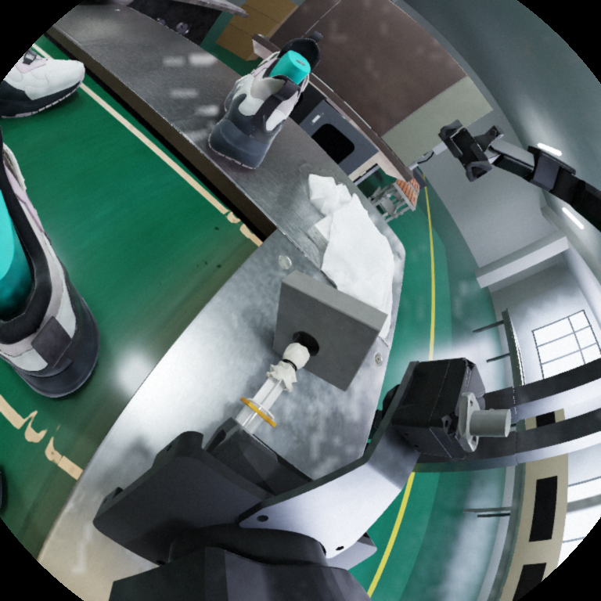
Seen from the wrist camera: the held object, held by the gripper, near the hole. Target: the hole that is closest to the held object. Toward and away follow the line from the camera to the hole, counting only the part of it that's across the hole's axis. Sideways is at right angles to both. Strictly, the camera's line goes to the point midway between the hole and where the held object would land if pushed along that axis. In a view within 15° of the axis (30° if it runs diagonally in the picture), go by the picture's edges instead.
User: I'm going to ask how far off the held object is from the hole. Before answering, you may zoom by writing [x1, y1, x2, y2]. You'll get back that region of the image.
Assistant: [230, 320, 350, 440]
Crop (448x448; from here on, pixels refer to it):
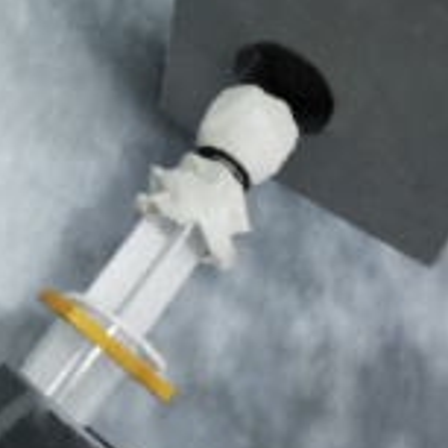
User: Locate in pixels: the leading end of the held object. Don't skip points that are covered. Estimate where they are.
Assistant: (271, 104)
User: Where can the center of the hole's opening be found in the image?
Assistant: (282, 89)
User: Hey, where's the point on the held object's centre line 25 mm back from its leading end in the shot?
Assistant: (207, 192)
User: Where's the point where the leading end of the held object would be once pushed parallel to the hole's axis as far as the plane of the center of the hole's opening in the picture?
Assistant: (278, 96)
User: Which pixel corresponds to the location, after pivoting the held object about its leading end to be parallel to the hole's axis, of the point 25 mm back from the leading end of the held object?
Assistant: (206, 182)
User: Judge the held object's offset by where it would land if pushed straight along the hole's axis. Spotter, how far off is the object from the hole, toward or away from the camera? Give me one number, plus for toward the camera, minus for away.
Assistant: -2.8 mm
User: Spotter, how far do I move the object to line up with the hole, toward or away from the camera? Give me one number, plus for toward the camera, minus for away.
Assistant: +2.8 mm
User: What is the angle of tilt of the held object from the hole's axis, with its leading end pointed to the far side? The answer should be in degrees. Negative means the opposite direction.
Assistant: -8
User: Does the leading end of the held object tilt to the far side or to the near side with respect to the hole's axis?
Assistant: Near side
